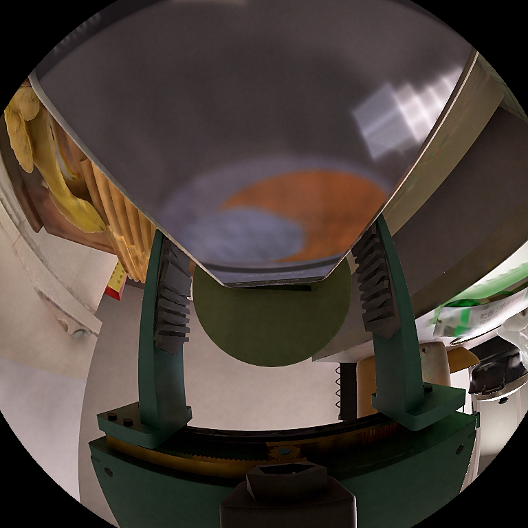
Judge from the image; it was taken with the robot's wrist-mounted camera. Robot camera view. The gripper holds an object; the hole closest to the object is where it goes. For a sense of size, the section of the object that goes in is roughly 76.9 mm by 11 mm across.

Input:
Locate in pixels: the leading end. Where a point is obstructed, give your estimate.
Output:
[273, 278]
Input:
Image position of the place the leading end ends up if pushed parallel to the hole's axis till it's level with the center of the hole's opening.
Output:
[274, 282]
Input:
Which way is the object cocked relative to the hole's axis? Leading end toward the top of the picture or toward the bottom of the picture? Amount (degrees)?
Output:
1.4° down
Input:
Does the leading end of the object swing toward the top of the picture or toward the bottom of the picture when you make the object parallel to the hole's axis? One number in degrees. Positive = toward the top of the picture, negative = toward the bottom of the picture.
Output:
1.4
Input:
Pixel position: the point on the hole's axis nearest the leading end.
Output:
[270, 278]
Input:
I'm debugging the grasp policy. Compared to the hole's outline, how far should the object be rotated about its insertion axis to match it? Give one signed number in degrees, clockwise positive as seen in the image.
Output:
6.7°
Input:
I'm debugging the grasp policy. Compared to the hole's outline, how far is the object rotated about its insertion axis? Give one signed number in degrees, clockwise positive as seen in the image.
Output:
-6.7°
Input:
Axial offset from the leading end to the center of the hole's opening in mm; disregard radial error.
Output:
Can't tell exactly from nearly end-on: about 2 to 20 mm. A side view would help.
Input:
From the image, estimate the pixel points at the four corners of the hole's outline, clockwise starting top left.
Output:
[226, 273], [318, 277], [317, 291], [224, 287]
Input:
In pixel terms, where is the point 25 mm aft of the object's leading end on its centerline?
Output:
[273, 268]
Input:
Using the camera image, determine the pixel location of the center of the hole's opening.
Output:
[271, 282]
